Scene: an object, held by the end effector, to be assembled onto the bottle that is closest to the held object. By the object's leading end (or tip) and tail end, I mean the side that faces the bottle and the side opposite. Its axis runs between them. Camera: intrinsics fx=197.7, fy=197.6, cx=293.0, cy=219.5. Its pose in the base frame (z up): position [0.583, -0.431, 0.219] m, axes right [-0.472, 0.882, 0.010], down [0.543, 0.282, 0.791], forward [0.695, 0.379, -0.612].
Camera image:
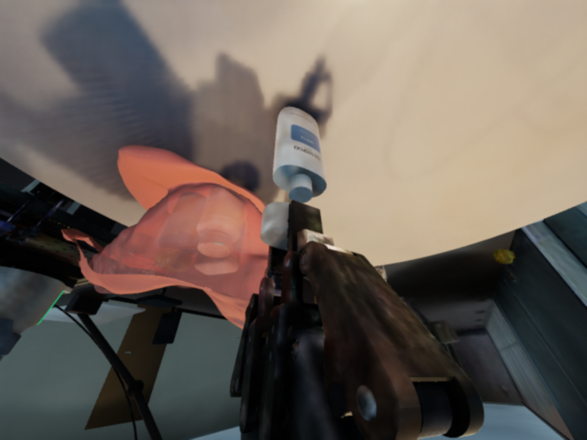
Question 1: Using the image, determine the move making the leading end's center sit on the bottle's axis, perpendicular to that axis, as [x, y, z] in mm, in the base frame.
[-7.9, 2.5, 0.0]

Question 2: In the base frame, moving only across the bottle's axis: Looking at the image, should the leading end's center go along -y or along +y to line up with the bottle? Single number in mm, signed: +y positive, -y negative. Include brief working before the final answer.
Move right ≈ 6.1 mm, along [-0.50, 0.87, 0.00]
Move to the far side ≈ -5.6 mm, along [0.87, 0.50, 0.00]
y: 6.1 × 0.87 + -5.6 × 0.5 = 2.5 mm
Answer: 2.5

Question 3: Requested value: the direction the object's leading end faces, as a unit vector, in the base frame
[0.00, -0.01, -1.00]

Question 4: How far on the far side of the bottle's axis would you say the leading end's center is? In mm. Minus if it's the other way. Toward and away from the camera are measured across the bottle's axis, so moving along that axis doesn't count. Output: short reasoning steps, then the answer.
Leading end at [293, 217], bottle at [300, 195]
Gap along the axis ≈ 17.1 mm
Pushed straight on, it lands at [293, 200]
Its miss has a component of 5.0 px to the far side
Scale that way ≈ 0.91 px/mm
Offset = 5.0 / 0.91 = 5.5 mm
Answer: 5.5
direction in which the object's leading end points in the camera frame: [-0.02, -0.79, 0.61]
